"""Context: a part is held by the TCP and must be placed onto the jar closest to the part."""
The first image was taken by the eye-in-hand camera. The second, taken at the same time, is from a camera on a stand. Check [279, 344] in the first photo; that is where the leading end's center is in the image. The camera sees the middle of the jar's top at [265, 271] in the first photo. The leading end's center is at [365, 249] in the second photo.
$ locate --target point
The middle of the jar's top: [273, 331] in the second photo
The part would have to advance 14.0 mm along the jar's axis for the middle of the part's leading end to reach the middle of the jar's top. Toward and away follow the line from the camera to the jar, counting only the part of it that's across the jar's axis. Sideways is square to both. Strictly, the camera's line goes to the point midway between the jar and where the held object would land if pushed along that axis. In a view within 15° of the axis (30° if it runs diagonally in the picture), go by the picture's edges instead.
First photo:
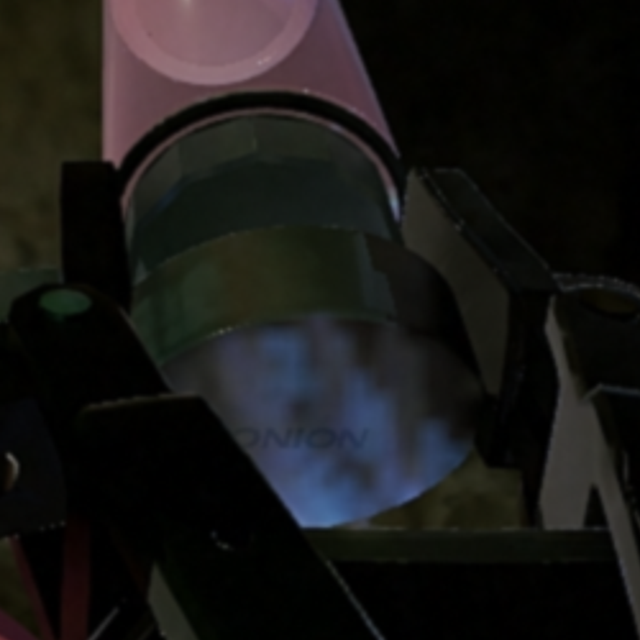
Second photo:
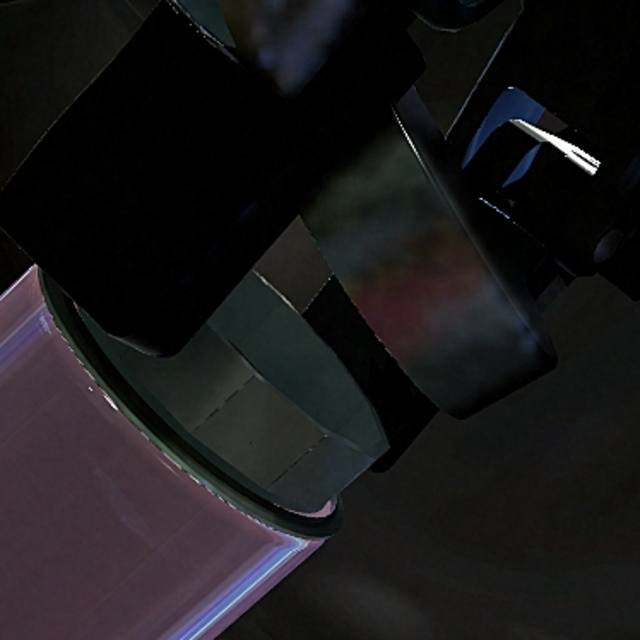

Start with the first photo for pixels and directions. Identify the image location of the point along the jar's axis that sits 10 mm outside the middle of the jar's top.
[275, 321]

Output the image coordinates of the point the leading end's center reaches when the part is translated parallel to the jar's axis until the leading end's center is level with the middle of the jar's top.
[265, 272]

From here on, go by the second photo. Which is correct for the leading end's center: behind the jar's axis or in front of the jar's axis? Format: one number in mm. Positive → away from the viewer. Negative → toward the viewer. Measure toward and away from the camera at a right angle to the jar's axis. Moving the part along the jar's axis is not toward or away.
-0.1

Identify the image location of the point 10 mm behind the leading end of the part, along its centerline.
[442, 204]

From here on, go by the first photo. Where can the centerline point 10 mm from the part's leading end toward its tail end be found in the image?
[292, 415]

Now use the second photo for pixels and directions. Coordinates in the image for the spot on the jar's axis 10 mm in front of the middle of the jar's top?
[338, 272]

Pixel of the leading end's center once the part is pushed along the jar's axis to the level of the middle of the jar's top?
[274, 332]

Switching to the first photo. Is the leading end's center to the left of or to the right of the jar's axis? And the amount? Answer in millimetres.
0.0 mm

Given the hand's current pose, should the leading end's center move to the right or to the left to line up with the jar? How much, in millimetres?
0.0 mm
